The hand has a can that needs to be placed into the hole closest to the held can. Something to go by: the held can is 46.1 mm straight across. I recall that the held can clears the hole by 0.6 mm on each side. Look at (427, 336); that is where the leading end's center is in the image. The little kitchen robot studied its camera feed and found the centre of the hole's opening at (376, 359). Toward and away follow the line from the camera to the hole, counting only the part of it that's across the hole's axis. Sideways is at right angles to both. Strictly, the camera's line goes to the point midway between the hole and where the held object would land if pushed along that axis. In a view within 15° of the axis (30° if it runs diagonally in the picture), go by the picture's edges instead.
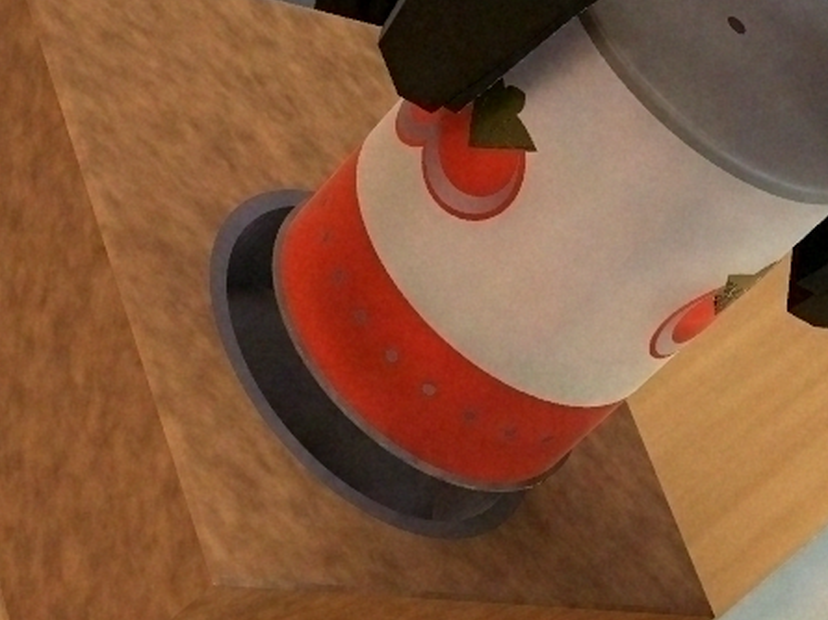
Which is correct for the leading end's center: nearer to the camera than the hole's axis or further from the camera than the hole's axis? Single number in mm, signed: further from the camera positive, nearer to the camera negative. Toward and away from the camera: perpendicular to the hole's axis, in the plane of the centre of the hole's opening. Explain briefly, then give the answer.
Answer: Leading end at (427, 336), hole at (376, 359)
Gap along the axis ≈ 9.9 mm
Pushed straight in, it lands at (378, 379)
Its miss has a component of 11.1 px nearer to the camera
Scale that way ≈ 4.52 px/mm
Offset = 11.1 / 4.52 = 2.5 mm
Final answer: -2.5
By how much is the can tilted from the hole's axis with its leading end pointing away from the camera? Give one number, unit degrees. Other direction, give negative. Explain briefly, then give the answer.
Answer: If it were straight, the can would be seen about 56° from end-on
It's seen about 54° from end-on
Its tail end leans 56 - 54 = 2° nearer to the camera, so its leading end points further from the camera
Final answer: 2
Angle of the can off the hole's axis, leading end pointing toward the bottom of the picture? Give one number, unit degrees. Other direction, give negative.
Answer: 4
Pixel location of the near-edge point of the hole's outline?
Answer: (290, 432)
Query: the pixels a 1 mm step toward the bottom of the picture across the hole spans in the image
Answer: 7.9
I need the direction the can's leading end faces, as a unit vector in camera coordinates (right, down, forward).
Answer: [-0.54, 0.56, 0.63]
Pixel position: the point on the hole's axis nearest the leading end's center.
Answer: (425, 317)
